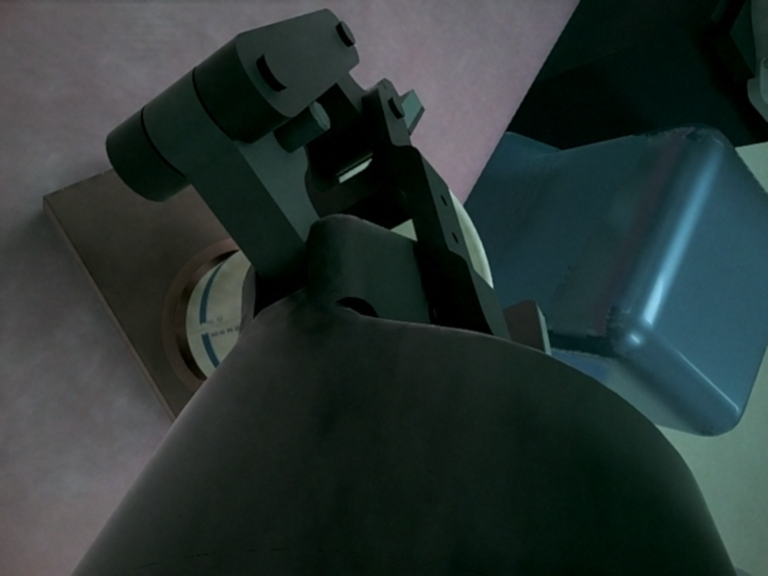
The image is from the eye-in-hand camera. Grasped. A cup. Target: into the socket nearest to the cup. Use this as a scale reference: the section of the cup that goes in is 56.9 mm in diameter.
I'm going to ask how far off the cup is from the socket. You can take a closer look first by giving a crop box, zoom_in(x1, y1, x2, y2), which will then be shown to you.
zoom_in(70, 230, 360, 520)
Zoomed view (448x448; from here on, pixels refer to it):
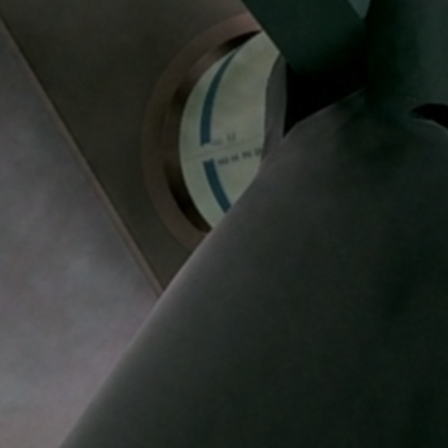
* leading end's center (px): (279, 149)
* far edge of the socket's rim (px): (383, 170)
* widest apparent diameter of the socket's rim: 233 px
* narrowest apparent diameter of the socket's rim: 222 px
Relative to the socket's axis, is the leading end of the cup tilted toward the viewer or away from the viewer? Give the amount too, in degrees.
toward, 12 degrees
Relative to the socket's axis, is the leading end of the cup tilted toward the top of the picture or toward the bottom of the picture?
down
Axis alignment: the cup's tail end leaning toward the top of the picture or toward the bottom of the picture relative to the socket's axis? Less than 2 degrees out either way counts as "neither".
up
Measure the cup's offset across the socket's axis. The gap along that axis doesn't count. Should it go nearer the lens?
No
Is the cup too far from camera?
No
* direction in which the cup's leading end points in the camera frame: [-0.71, 0.19, 0.68]
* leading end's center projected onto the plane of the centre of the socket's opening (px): (266, 145)
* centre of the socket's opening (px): (281, 142)
